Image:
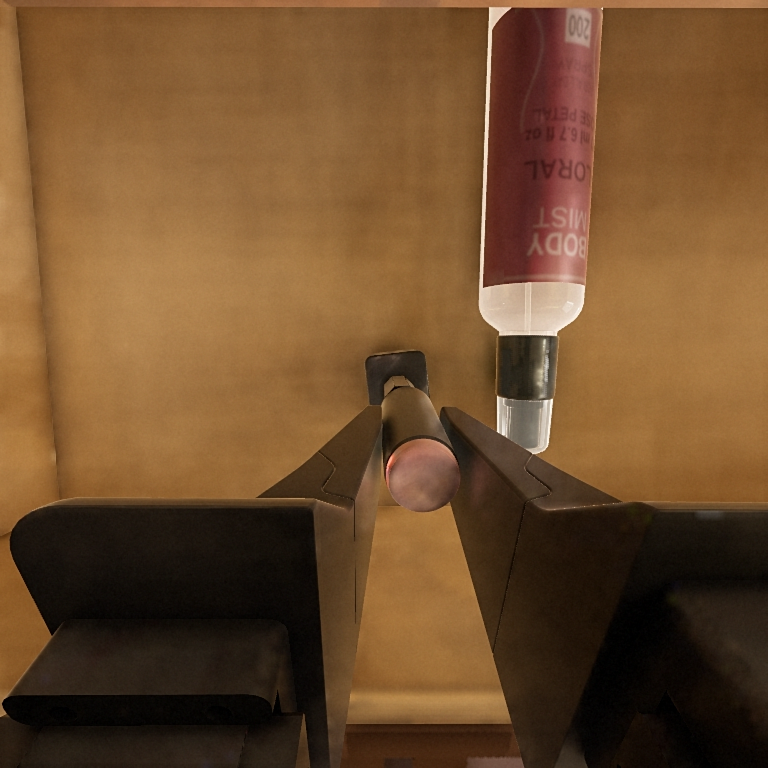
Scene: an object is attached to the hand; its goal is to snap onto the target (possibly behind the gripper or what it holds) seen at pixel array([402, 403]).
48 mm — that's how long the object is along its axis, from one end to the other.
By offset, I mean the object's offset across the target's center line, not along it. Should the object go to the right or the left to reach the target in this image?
The left
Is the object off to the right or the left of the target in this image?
The right
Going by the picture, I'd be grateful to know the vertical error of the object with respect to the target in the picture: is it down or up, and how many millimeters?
Down, 2.1 mm
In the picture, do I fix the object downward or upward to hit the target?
Fix it upward in the picture.
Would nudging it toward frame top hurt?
No
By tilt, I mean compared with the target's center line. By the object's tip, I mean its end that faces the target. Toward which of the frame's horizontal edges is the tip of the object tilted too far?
Toward the top edge
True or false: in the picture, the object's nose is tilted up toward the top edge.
True
